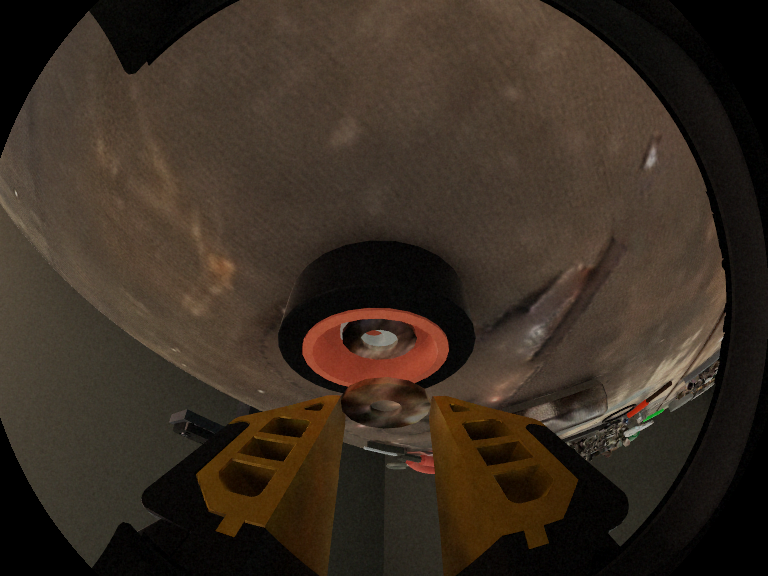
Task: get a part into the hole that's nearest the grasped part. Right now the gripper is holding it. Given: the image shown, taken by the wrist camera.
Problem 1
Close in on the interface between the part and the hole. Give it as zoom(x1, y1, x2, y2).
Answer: zoom(220, 250, 490, 520)
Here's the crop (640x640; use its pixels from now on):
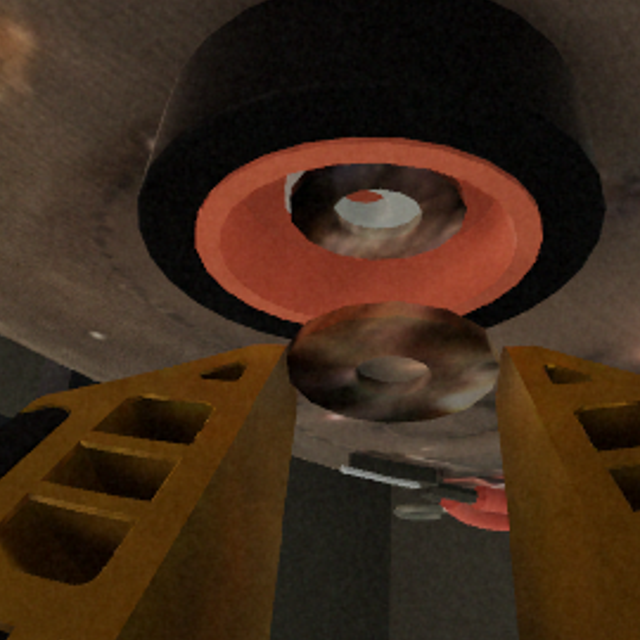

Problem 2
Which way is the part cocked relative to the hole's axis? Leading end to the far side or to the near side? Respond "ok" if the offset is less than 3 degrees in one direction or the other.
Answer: Far side

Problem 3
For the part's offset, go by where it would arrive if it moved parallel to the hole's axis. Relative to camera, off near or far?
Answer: Far

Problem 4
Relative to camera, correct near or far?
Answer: Near

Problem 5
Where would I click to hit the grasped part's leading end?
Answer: (392, 363)

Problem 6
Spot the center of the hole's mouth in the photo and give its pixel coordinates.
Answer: (366, 258)

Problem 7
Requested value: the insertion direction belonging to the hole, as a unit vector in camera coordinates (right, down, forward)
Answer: [0.01, -0.70, 0.71]

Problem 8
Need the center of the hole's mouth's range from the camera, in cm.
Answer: 9.8 cm

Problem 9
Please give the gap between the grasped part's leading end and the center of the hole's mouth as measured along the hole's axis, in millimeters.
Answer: 14

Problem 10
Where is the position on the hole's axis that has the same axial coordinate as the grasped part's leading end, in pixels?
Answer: (362, 346)

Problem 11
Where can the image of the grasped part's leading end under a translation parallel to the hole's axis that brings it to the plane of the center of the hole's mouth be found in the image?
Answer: (393, 278)
